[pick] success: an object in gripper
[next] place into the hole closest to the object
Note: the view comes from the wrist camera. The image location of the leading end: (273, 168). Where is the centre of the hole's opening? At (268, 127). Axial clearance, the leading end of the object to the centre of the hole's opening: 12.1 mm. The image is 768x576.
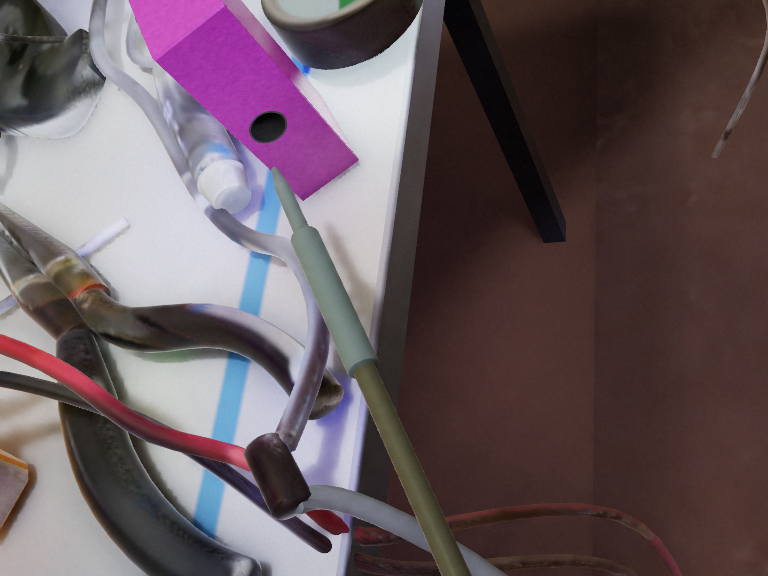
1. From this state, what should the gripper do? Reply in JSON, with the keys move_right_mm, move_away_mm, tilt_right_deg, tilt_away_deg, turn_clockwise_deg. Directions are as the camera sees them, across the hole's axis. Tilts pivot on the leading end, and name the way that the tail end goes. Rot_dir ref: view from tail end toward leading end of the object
{"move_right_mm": 3.6, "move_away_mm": -2.8, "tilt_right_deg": 1, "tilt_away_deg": 2, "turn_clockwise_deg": 0}
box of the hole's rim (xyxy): [250, 112, 285, 141]
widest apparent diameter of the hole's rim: 36 px
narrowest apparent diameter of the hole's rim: 27 px
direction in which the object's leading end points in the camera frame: [-0.36, -0.72, 0.59]
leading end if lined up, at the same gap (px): (282, 155)
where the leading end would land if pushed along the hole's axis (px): (259, 140)
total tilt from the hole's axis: 2°
